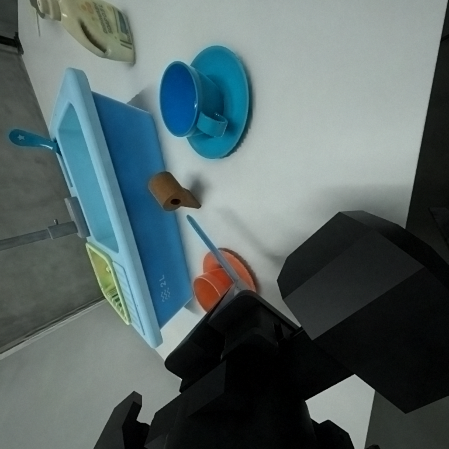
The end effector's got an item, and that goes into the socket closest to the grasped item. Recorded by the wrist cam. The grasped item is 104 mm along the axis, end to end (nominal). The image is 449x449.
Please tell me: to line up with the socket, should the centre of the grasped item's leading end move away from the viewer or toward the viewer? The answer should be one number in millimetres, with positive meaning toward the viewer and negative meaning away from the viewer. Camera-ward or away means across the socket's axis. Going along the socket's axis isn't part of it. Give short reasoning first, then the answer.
Leading end at (187, 215), socket at (175, 201)
Gap along the axis ≈ 26.4 mm
Pushed straight in, it lands at (174, 197)
Its miss has a component of 3.9 px toward the viewer
Scale that way ≈ 0.47 px/mm
Offset = 3.9 / 0.47 = 8.3 mm
Answer: -8.3
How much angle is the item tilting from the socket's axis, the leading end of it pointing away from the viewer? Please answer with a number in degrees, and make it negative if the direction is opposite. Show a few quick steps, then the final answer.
If it were straight, the item would be seen about 65° from end-on
It's seen about 60° from end-on
Its tail end leans 65 - 60 = 5° toward the viewer, so its leading end points away from the viewer
Answer: 5
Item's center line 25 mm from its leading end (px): (200, 232)
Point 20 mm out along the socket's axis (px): (185, 214)
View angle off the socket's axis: 60 degrees
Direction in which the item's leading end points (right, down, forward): [-0.60, -0.72, 0.35]
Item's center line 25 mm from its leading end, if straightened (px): (201, 232)
